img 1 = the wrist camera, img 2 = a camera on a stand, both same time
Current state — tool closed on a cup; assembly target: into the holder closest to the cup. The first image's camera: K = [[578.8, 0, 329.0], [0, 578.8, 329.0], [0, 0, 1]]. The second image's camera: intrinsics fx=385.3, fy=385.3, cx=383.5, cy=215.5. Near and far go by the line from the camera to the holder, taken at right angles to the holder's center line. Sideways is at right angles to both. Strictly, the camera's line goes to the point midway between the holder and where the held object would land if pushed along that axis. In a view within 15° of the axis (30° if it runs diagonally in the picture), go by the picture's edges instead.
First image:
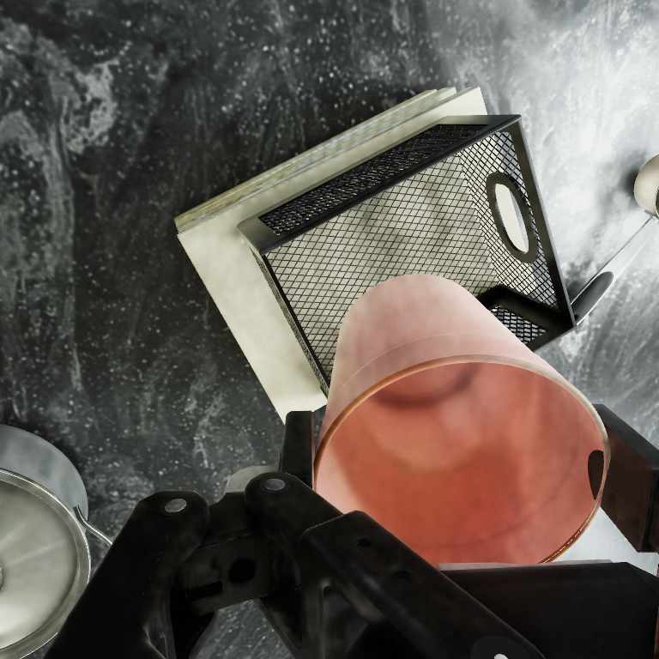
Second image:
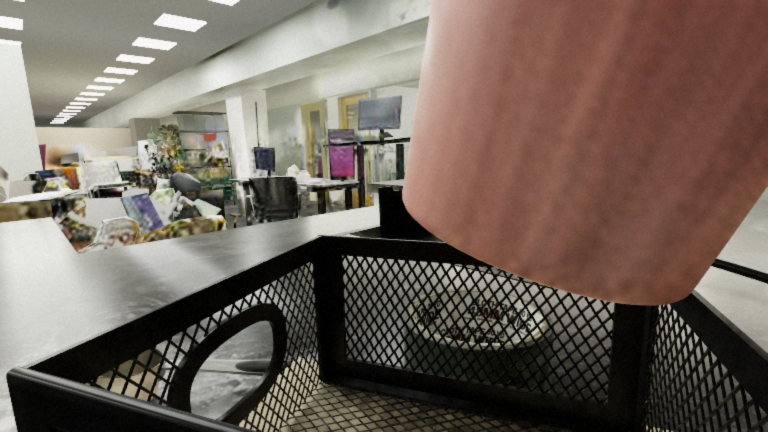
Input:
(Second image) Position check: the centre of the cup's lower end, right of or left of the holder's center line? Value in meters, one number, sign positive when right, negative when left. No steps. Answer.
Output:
+0.0203
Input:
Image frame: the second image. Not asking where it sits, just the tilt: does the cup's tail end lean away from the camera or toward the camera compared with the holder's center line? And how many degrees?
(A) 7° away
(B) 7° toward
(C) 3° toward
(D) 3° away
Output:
C
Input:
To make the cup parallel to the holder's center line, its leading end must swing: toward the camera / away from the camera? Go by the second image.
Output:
Toward
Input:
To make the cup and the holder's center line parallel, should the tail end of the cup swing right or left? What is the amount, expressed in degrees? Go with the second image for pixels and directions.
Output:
Left, 16°
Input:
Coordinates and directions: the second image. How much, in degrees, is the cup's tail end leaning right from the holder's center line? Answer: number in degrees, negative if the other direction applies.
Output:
+16
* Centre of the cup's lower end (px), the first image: [412, 342]
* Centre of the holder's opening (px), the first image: [436, 294]
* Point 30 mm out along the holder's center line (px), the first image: [474, 317]
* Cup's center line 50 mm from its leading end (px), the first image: [437, 416]
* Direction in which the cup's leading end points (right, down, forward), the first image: [-0.02, -0.42, 0.91]
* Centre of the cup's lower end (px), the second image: [527, 238]
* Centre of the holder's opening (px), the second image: [430, 296]
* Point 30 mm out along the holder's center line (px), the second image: [430, 159]
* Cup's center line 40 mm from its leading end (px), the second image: [601, 39]
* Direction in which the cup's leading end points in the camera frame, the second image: [-0.23, 0.93, 0.29]
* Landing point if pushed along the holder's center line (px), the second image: [525, 295]
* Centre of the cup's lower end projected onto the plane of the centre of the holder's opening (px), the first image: [399, 331]
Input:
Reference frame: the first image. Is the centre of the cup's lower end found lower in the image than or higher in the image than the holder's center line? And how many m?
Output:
Lower, 0.0204 m
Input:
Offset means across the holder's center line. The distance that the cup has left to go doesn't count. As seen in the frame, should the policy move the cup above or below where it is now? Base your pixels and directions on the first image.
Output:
Above
